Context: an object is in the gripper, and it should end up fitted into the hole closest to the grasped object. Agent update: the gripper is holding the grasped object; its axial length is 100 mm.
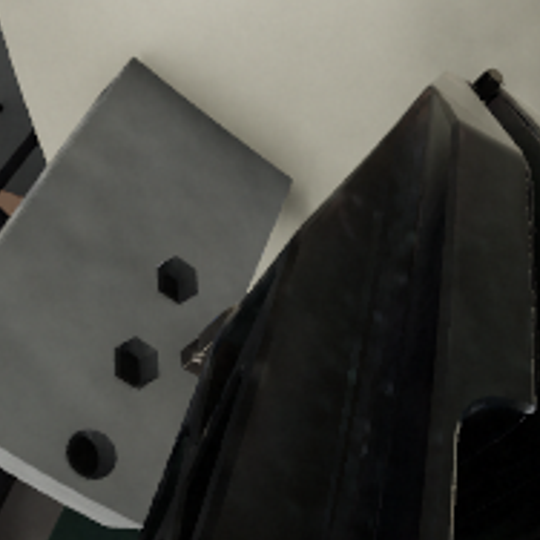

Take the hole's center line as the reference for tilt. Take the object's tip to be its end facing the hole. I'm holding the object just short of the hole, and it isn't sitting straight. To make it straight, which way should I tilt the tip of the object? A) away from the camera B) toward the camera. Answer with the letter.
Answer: B
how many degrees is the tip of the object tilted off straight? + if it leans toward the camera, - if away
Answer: -4°
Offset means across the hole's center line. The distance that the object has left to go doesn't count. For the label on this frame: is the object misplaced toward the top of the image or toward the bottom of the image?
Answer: Bottom
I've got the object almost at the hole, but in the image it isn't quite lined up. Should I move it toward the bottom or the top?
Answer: top
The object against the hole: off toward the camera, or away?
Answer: toward the camera
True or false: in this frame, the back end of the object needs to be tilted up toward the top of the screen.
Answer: False
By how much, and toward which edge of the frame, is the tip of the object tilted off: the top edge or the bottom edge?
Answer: 9° toward the bottom edge
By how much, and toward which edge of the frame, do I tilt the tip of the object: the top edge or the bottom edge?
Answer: 9° toward the top edge
